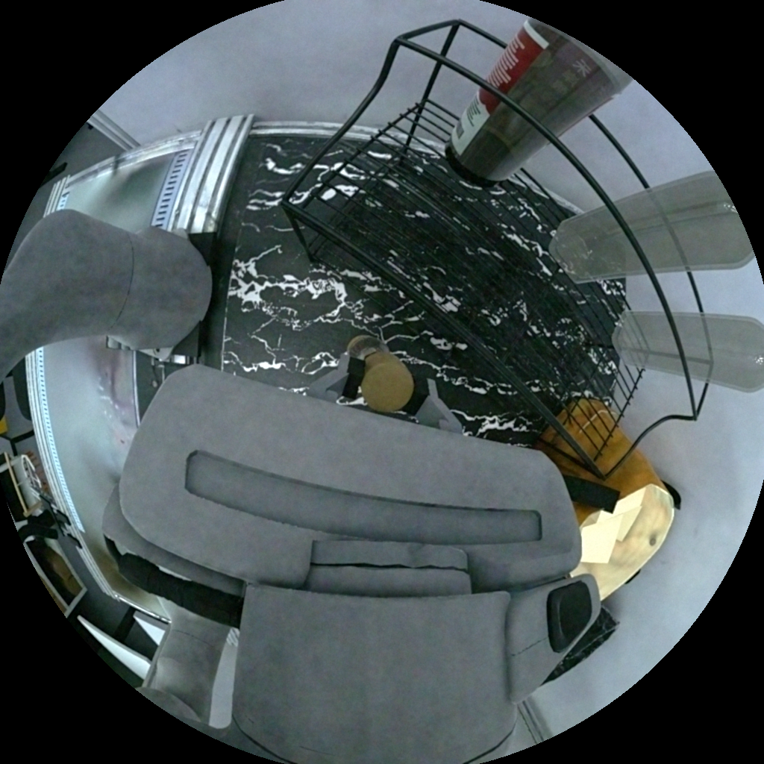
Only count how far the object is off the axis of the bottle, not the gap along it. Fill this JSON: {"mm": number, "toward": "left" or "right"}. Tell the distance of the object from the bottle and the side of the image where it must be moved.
{"mm": 1.7, "toward": "left"}
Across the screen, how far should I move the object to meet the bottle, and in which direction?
1.7 mm to the left
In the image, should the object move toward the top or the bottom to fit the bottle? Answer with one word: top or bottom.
top
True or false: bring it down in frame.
False
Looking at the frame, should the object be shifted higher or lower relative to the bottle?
Higher
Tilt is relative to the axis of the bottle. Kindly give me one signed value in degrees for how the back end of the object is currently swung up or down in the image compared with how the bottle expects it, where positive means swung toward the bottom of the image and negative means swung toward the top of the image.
+7°
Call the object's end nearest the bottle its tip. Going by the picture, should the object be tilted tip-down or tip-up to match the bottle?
tip-down
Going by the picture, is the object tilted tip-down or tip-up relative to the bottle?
tip-up
